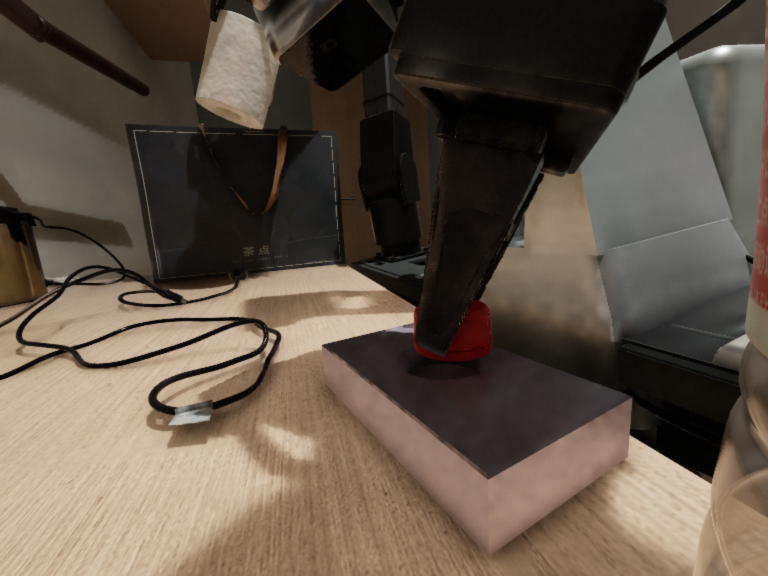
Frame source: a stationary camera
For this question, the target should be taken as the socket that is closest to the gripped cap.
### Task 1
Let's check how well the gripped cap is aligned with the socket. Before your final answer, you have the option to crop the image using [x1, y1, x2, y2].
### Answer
[350, 250, 570, 470]
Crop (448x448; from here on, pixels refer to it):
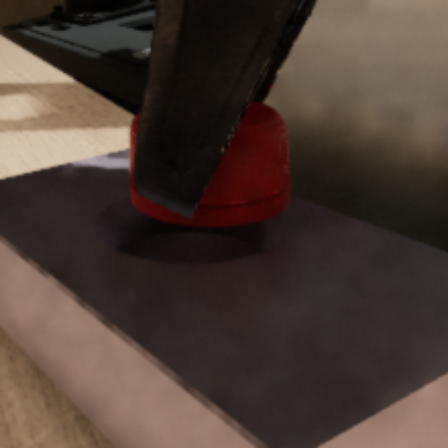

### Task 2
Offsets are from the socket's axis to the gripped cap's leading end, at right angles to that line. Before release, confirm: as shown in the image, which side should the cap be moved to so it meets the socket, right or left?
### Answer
Left

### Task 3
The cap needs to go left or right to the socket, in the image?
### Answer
Left

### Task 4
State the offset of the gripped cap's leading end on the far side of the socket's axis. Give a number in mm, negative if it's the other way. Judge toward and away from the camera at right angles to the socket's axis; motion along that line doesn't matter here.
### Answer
4.4

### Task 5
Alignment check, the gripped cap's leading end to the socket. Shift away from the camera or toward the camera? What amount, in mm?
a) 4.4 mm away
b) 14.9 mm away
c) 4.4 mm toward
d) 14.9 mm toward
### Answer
c
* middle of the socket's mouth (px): (187,221)
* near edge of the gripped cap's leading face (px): (211,227)
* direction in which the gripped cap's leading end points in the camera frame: [0.07, 0.98, 0.19]
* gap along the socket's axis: 3.5 mm
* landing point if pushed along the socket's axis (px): (209,212)
